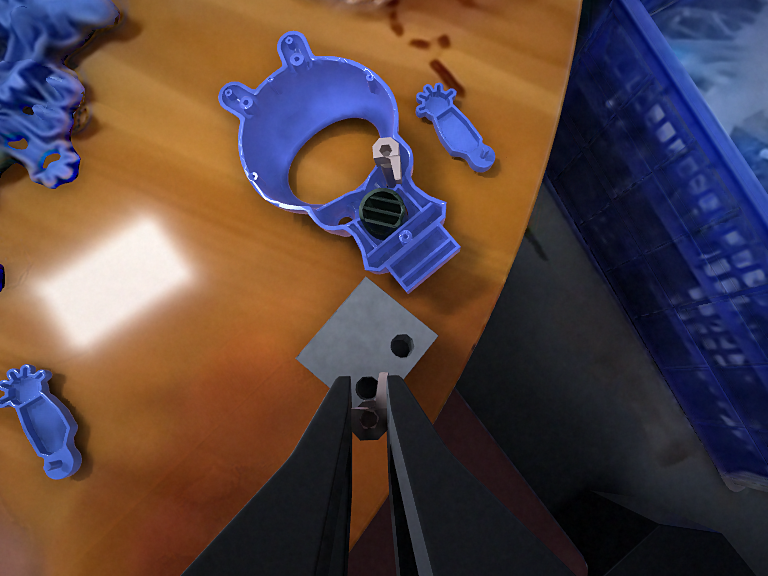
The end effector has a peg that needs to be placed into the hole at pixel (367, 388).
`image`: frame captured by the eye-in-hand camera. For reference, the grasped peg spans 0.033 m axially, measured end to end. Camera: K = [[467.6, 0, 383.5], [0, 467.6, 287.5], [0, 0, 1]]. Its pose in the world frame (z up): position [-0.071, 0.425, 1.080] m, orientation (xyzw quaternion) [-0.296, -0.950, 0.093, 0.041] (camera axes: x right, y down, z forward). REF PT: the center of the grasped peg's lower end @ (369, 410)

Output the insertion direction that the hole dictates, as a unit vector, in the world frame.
[0.00, 0.00, -1.00]
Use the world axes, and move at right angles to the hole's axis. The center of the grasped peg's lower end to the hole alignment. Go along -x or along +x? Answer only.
-x
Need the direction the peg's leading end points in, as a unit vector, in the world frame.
[0.02, 0.02, -1.00]
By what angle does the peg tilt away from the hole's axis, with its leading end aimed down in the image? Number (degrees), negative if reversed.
2
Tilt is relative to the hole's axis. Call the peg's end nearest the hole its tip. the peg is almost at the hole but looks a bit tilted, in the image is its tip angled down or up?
its tip is angled down.
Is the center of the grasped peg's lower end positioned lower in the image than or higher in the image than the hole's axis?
Lower
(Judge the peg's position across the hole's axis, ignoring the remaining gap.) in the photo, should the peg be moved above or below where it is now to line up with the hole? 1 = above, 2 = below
1
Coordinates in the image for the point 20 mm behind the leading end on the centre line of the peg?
(369, 412)
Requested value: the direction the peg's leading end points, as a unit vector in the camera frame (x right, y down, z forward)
[-0.03, 0.23, 0.97]
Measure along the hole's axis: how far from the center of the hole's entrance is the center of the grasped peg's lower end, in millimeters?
Can't tell exactly from nearly end-on: probably 0 to 9 mm. A look from the side would settle it.
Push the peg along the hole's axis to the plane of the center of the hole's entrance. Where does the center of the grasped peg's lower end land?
(369, 409)
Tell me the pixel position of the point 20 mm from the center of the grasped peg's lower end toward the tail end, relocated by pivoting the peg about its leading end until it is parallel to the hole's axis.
(368, 414)
